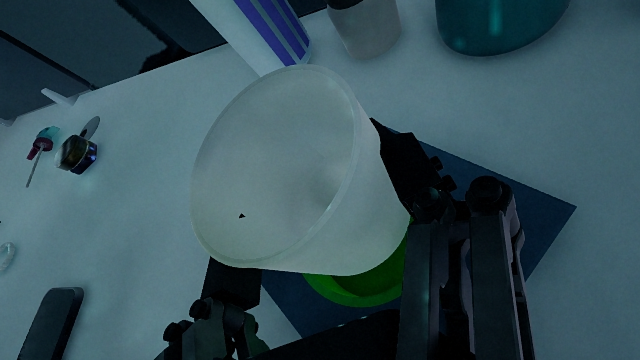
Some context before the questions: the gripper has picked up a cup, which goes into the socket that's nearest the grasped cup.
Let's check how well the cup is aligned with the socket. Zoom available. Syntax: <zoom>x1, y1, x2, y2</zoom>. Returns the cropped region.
<zoom>200, 50, 510, 360</zoom>
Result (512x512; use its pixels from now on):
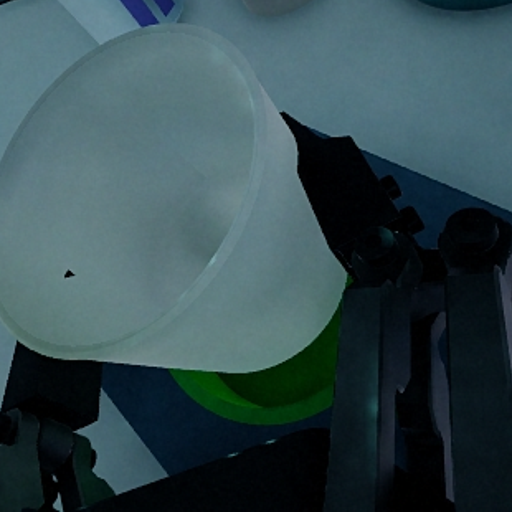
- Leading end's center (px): (243, 262)
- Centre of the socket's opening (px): (258, 285)
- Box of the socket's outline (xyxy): [162, 184, 377, 407]
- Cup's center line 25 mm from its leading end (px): (210, 241)
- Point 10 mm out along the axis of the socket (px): (247, 277)
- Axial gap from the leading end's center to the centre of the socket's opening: 2.3 mm
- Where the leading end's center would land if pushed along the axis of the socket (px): (246, 263)

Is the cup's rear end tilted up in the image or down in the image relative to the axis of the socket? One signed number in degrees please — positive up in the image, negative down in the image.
-2

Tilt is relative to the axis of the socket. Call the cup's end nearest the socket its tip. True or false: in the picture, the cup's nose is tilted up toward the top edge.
True

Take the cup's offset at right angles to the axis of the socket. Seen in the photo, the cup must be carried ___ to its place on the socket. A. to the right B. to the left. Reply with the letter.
A

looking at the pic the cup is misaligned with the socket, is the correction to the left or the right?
to the right

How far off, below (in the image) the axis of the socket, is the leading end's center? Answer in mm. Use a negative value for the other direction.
-8.8

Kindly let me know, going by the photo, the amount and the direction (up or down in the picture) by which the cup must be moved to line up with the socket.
Down, 8.8 mm

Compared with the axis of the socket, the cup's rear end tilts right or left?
Left

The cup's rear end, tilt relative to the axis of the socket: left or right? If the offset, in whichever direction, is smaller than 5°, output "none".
none
